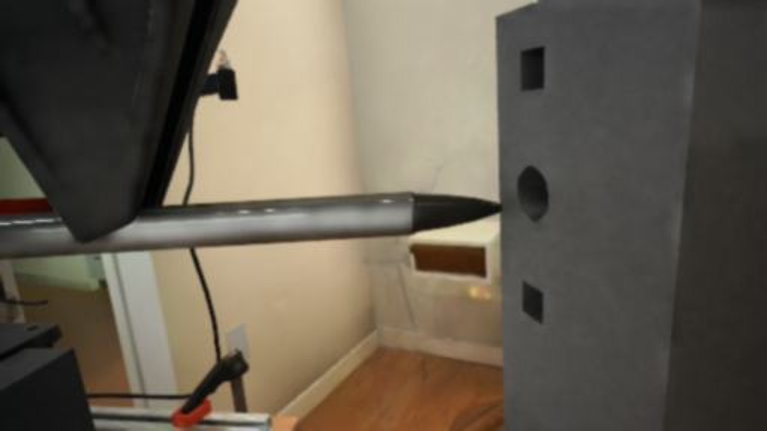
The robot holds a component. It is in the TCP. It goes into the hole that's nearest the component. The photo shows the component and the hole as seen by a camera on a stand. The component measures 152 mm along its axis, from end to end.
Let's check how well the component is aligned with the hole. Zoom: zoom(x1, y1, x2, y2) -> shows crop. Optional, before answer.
zoom(320, 40, 630, 350)
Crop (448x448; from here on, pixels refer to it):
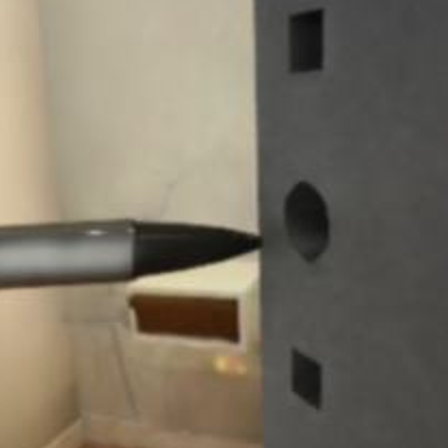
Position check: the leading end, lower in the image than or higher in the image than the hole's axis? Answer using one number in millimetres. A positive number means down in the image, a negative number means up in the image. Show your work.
Leading end at (261, 242), hole at (305, 222)
Gap along the axis ≈ 8.7 mm
Pushed straight in, it lands at (313, 233)
Its miss has a component of 12.1 px down in the image
Scale that way ≈ 6.68 px/mm
Offset = 12.1 / 6.68 = 1.8 mm
So: 1.8
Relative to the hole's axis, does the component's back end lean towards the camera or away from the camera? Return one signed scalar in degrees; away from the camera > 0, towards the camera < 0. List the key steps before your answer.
If it were straight, the component would be seen about 61° from end-on
It's seen about 74° from end-on
Its back end leans 74 - 61 = 13° away from the camera, so its leading end points towards the camera
So: 13
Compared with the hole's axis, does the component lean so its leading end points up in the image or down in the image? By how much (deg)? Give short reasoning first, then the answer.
Leading end at (261, 242)
30 mm back along its center line: (55, 252)
If it were straight, that would be at (61, 276)
The difference has a component of 24.6 px up in the image
At about 7.19 px/mm, that's 24.6 / 7.19 = 3.4 mm
Its back end leans asin(3.4 / 30) = 7° that way, so its leading end points down in the image
So: down, 7°
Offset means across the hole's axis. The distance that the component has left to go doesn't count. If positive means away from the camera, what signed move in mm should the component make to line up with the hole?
+1.5 mm
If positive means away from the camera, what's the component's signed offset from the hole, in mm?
-1.5 mm
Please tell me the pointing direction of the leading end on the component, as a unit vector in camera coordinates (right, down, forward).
[1.00, -0.05, 0.02]
